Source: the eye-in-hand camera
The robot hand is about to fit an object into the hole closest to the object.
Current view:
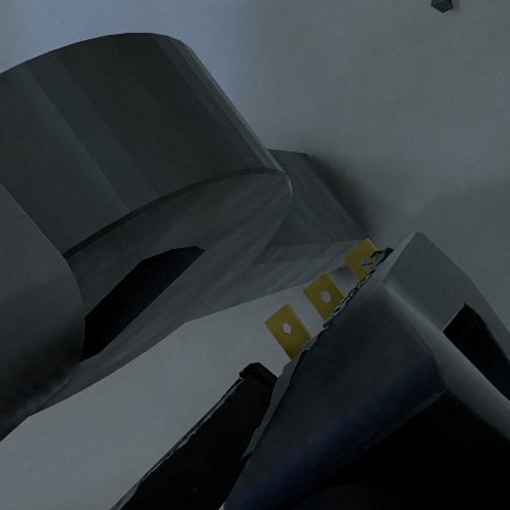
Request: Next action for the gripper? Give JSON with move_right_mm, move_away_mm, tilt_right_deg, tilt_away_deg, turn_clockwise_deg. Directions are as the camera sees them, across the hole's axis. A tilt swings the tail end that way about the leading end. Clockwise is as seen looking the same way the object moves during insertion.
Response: {"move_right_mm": -25.5, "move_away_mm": -1.0, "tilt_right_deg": 0, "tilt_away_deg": -5, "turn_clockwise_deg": -2}
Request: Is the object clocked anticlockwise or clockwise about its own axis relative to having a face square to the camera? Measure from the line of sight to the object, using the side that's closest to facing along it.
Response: Anticlockwise
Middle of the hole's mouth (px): [118, 310]
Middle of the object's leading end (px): [314, 281]
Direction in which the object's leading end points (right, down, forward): [-0.59, -0.80, 0.06]
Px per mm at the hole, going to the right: 7.0
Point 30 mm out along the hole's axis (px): [237, 479]
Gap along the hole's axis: 13 mm
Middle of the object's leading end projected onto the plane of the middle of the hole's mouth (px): [262, 211]
